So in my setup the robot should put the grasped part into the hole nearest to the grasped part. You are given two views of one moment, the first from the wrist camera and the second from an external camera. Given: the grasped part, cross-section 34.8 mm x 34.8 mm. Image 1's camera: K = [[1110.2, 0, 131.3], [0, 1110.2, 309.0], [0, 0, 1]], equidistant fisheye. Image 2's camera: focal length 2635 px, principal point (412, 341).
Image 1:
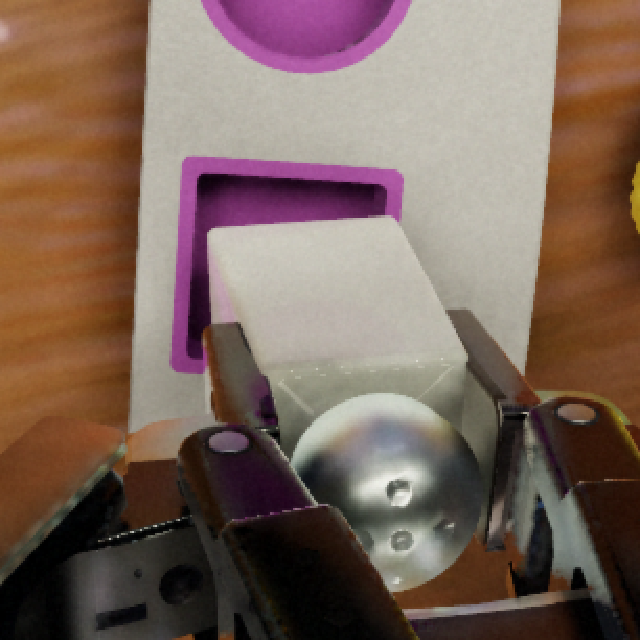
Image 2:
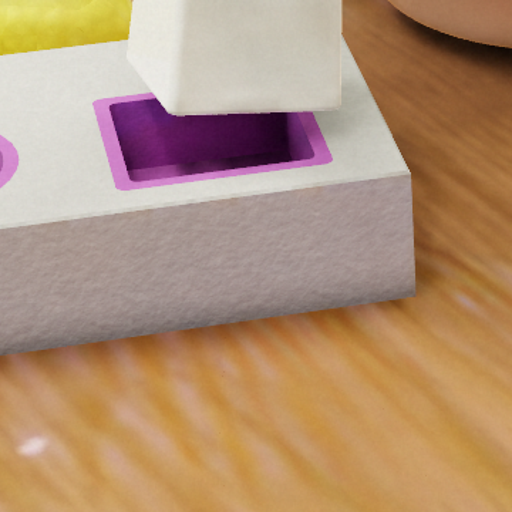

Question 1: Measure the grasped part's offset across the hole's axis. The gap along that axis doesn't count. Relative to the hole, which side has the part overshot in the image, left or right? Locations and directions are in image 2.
Right
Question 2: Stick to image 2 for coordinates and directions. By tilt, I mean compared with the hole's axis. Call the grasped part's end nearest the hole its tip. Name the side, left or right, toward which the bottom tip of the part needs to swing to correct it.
right
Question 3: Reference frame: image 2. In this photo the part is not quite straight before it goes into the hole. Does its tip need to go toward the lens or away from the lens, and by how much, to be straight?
Away from the lens, 6°
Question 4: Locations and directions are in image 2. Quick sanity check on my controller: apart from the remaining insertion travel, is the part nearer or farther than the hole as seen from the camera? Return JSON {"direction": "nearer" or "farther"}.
{"direction": "farther"}
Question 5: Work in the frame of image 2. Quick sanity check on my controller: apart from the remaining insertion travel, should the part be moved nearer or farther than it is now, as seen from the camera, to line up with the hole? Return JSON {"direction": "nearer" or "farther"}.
{"direction": "nearer"}
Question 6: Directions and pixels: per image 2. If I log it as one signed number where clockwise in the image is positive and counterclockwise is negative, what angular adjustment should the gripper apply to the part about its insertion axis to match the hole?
7°
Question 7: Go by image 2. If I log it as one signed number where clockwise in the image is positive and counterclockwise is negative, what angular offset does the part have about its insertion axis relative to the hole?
-7°
